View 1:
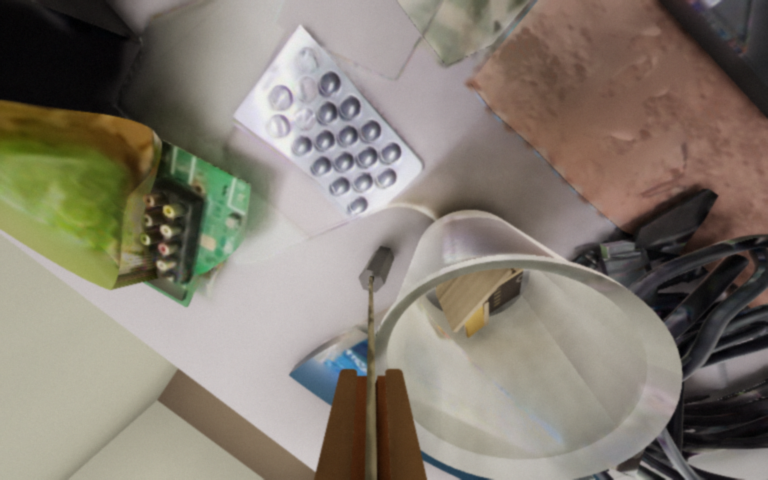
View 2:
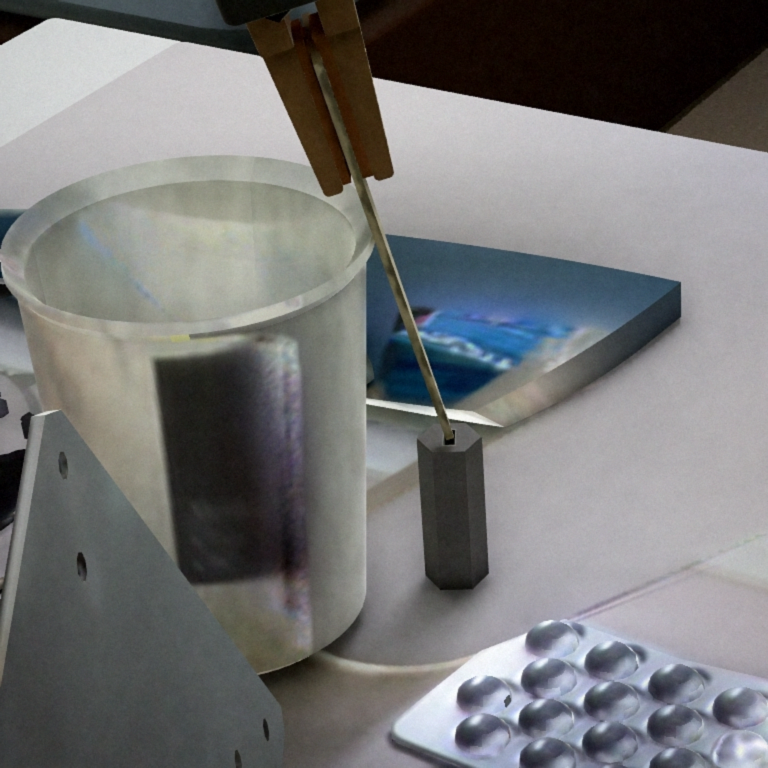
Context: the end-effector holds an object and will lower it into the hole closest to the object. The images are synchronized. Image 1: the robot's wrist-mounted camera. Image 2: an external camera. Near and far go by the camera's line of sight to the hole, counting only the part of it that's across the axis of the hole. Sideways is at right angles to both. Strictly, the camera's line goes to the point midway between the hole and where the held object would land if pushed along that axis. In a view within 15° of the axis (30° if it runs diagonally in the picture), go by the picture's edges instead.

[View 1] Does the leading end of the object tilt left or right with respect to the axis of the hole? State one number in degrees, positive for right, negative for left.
-10

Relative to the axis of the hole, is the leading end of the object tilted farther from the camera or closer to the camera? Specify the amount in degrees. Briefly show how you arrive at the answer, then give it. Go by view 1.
Leading end at (370, 277)
50 mm back along its center line: (370, 332)
If it were straight, that would be at (338, 341)
The difference has a component of 19.0 px closer to the camera
At about 2.18 px/mm, that's 19.0 / 2.18 = 8.7 mm
Its tail end leans asin(8.7 / 50) = 10° that way, so its leading end points farther from the camera
=> 10° farther

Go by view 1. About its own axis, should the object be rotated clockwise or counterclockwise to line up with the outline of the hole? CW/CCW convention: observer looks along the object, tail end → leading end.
clockwise

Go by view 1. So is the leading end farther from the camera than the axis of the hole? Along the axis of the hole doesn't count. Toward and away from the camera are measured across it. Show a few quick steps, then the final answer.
View 1: leading end at (370, 277), hole at (371, 281)
View 2: leading end at (449, 437), hole at (449, 437)
Let g be the gap along the axis, d the offset away from view 1's camera, and s the offset to the right in view 1
s ≈ -1.0 mm
In view 1 it looks -1.5 mm out along the axis: 0.52 g + 0.85 d + 0.01 s = -1.5
In view 2 it looks -0.1 mm out along the axis: 0.86 g + 0.49 d + 0.15 s = -0.1
Solving: g = 1.6 mm, d = -2.7 mm
=> no

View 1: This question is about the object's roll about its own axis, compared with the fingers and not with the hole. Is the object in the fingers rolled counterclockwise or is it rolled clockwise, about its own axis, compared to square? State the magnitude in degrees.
1° counterclockwise
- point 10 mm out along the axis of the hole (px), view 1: (366, 290)
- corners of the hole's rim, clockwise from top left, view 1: (369, 275), (374, 276), (372, 286), (368, 285)
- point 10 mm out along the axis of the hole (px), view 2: (447, 400)
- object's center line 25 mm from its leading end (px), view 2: (420, 353)
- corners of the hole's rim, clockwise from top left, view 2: (443, 430), (455, 430), (454, 444), (443, 445)
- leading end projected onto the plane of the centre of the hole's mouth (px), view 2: (450, 444)
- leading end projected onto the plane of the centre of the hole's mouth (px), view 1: (371, 276)

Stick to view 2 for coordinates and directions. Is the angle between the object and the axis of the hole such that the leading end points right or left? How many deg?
13° right

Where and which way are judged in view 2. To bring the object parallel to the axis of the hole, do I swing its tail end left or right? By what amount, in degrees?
13° right
